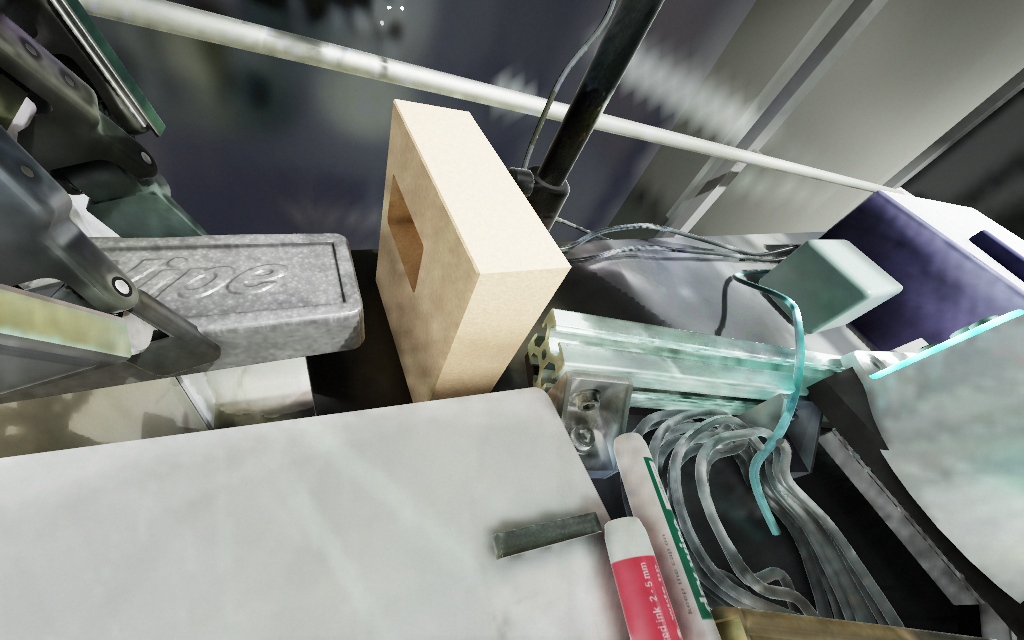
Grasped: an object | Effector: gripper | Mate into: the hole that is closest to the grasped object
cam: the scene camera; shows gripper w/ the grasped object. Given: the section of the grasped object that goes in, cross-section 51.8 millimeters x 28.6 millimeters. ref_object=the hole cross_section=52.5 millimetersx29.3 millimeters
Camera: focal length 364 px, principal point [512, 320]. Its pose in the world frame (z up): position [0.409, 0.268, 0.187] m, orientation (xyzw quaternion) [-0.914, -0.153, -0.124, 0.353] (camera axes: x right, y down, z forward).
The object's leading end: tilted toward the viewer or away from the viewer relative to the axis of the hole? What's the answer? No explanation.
toward

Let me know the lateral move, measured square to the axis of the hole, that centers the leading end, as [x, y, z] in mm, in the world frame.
[-5.2, 6.9, 27.4]

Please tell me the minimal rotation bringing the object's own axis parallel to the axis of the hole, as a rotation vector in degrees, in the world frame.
[-1, 1, 2]

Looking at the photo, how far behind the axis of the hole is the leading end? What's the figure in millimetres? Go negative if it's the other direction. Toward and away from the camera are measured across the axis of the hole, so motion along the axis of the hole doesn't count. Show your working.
Leading end at [357, 289], hole at [403, 232]
Gap along the axis ≈ 20.7 mm
Pushed straight in, it lands at [401, 285]
Its miss has a component of 7.3 px away from the viewer
Scale that way ≈ 0.55 px/mm
Offset = 7.3 / 0.55 = 13.3 mm
=> 13.3

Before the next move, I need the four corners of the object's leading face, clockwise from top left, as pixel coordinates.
[349, 235], [367, 308], [366, 344], [350, 274]

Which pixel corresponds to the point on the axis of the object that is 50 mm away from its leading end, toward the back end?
[228, 300]

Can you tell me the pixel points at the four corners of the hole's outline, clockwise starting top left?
[392, 171], [424, 248], [414, 295], [387, 220]

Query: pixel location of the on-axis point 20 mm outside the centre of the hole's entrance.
[357, 233]

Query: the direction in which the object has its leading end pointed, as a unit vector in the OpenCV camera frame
[0.87, -0.13, 0.47]

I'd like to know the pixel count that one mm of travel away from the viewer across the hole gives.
0.6

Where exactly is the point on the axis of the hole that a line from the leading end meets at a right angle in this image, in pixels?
[355, 233]
